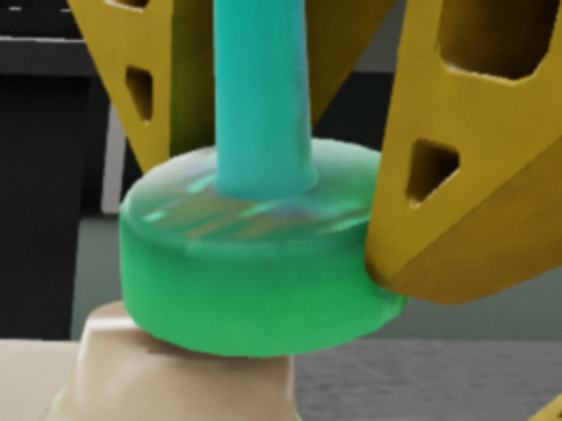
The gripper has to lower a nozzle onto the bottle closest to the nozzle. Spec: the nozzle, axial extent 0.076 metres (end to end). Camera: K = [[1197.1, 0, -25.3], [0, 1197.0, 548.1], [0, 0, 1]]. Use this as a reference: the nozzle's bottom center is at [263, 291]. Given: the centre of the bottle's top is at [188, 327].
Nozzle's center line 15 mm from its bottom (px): [265, 162]
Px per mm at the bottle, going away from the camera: 2.7
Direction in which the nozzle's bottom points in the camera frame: [0.14, 0.79, 0.60]
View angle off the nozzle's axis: 63.5 deg
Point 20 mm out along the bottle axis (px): [210, 152]
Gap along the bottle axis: 5.5 mm
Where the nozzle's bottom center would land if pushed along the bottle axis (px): [256, 338]

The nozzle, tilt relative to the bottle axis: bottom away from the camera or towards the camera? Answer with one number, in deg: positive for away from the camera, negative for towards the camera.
10.6

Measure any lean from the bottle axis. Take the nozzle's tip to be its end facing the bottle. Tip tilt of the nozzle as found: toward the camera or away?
As found, the tip is tilted 10.6° away from the camera.

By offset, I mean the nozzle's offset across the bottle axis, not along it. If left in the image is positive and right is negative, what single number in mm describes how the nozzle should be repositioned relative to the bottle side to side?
+7.9 mm

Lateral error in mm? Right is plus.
7.9 mm

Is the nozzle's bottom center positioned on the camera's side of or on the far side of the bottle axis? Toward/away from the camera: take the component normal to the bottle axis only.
Camera's side
